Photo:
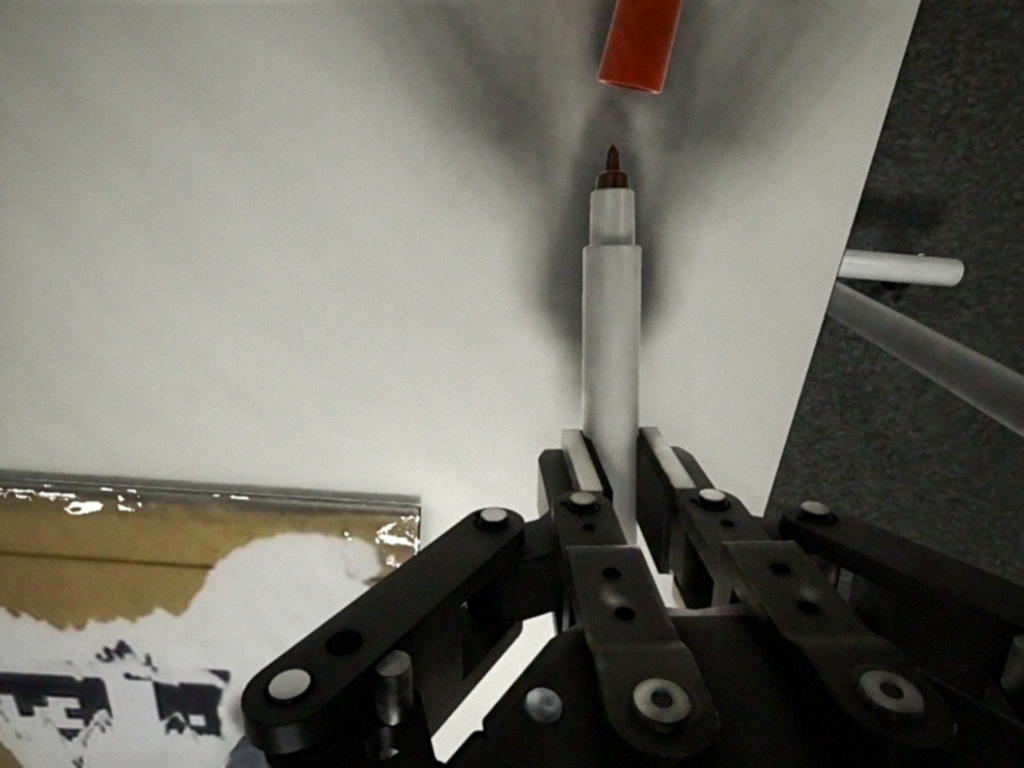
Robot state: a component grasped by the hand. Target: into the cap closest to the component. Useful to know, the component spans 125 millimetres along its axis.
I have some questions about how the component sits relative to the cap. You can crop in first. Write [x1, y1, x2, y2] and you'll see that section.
[480, 50, 730, 300]
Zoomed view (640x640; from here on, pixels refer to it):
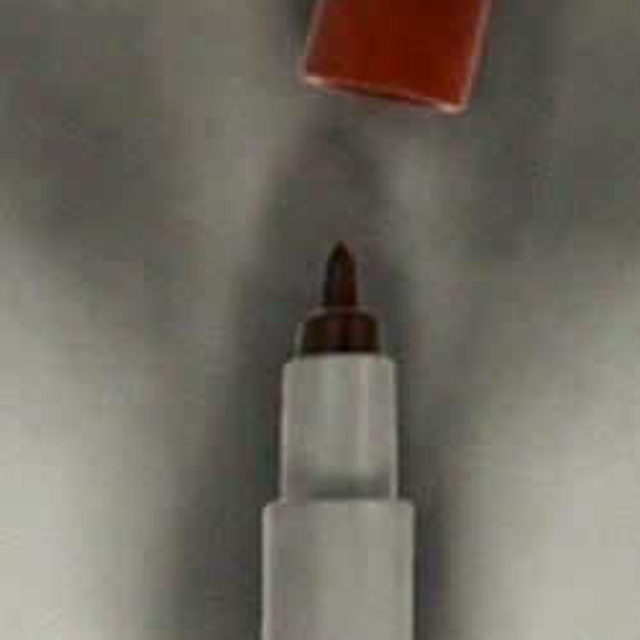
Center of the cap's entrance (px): (380, 94)
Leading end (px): (340, 239)
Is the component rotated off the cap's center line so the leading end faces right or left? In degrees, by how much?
Left, 14°
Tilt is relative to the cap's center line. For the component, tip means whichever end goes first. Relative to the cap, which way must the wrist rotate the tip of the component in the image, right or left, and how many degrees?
Right, 14 degrees
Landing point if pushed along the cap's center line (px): (376, 91)
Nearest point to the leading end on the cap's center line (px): (345, 239)
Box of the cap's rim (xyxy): [320, 81, 441, 107]
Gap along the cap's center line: 14 mm
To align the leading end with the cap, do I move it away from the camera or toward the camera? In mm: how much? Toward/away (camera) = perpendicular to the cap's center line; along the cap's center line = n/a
Hard to tell from this view: probably between 7 mm toward and 8 mm away. I'd look again from closer, or from another side.
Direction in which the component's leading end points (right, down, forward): [-0.01, -0.99, -0.11]
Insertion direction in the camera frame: [0.19, -0.90, -0.40]
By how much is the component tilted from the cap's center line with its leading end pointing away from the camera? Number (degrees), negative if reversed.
+16
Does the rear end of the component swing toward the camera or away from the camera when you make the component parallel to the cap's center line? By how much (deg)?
Away, 16°
